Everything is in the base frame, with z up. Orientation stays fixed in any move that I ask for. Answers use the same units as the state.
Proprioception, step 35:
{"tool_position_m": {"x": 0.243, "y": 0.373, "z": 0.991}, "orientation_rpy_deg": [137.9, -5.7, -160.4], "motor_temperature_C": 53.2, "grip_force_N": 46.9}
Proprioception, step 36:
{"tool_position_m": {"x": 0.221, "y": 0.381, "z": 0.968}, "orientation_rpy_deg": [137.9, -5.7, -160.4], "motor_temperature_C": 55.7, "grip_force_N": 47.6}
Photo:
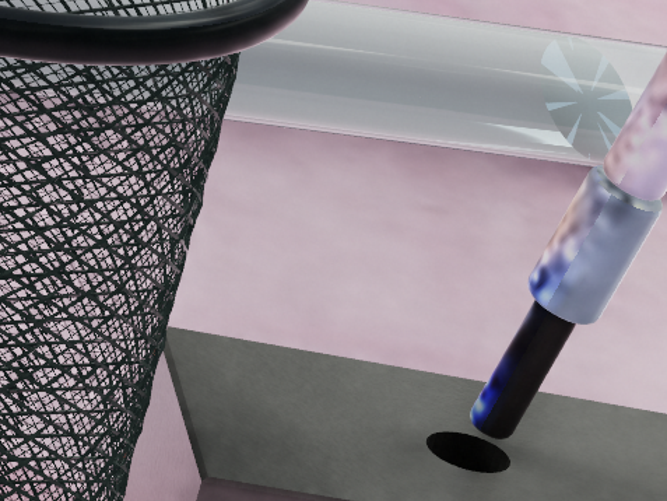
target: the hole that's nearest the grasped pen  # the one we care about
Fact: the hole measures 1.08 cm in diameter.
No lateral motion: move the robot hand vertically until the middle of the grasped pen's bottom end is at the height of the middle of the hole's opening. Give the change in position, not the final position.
{"x": 0.000, "y": 0.000, "z": -0.002}
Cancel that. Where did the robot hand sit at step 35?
{"x": 0.243, "y": 0.373, "z": 0.991}
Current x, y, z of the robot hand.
{"x": 0.221, "y": 0.381, "z": 0.968}
